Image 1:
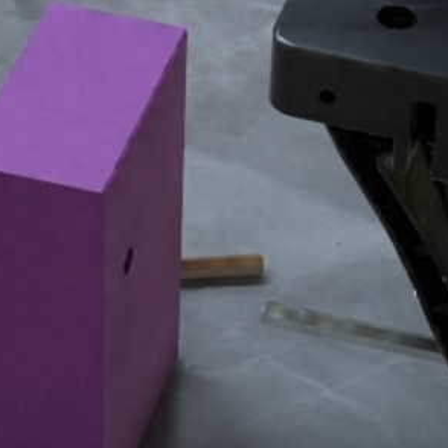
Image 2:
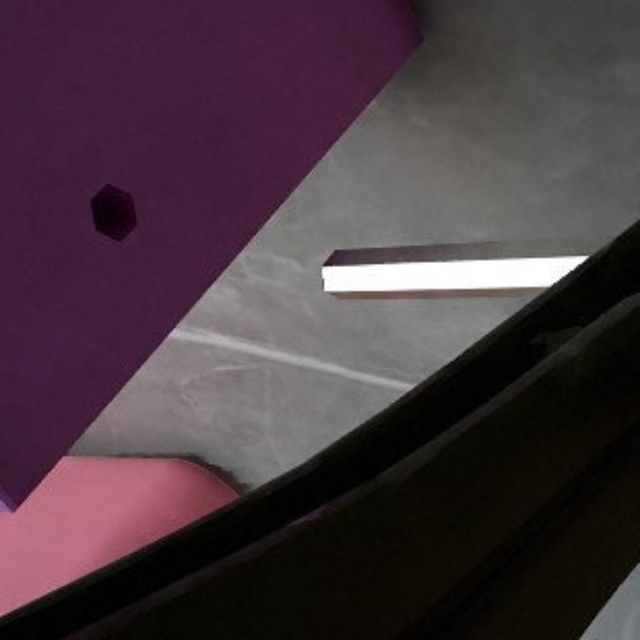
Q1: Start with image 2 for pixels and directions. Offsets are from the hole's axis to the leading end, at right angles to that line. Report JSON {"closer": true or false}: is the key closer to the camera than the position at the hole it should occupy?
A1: {"closer": false}
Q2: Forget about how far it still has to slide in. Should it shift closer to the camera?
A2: Yes
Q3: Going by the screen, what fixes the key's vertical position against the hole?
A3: Bring it higher
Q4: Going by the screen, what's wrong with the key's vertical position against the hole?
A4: It's low
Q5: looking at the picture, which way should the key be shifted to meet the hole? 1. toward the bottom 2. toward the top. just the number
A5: 2
